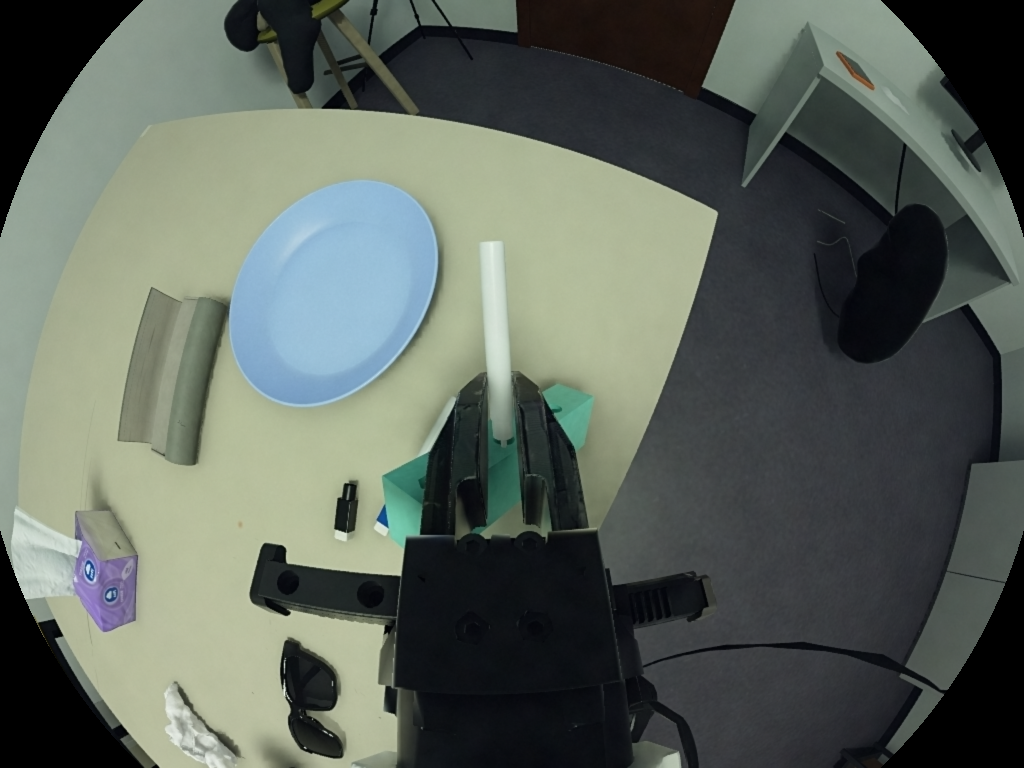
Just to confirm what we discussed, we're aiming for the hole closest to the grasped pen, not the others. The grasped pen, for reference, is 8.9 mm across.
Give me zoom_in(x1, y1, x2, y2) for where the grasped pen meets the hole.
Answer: zoom_in(430, 380, 570, 520)
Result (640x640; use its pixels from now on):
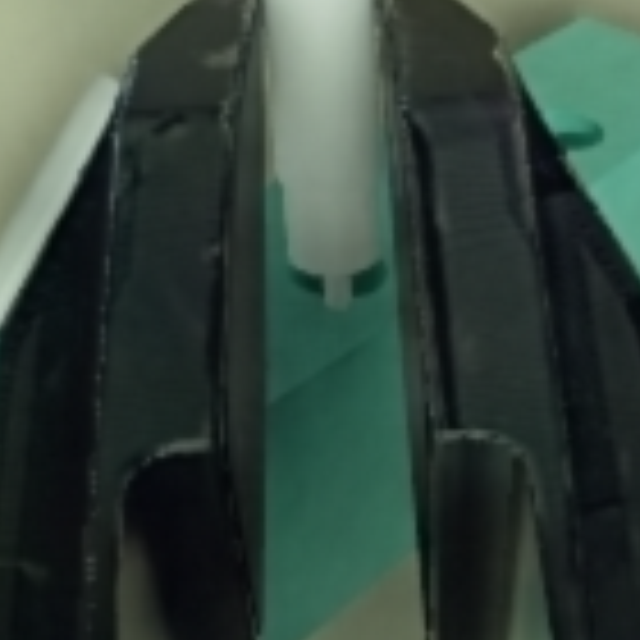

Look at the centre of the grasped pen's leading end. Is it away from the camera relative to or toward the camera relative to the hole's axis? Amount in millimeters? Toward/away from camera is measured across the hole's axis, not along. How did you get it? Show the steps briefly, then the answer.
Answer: Leading end at [338, 308], hole at [335, 269]
Gap along the axis ≈ 1.6 mm
Pushed straight in, it lands at [337, 324]
Its miss has a component of 54.1 px toward the camera
Scale that way ≈ 5.89 px/mm
Offset = 54.1 / 5.89 = 9.2 mm
Answer: Toward, 9.2 mm

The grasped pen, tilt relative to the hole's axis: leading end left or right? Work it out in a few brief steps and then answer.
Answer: Leading end at [338, 308]
20 mm back along its center line: [325, 101]
If it were straight, that would be at [359, 103]
The difference has a component of 34.2 px left
At about 12.21 px/mm, that's 34.2 / 12.21 = 2.8 mm
Its rear end leans asin(2.8 / 20) = 8° that way, so its leading end points right
Answer: Right

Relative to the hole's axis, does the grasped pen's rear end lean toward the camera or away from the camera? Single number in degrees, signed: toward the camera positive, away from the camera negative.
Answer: 0

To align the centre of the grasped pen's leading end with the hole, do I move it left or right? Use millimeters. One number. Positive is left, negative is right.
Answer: 0.6

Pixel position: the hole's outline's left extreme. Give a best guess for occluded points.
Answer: [283, 264]

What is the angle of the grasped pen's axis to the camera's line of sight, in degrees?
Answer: 58 deg

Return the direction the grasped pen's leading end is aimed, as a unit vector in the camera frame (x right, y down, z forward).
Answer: [0.05, 0.93, 0.38]

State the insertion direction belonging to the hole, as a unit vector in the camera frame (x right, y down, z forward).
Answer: [-0.09, 0.92, 0.38]

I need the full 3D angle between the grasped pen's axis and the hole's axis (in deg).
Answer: 8 deg
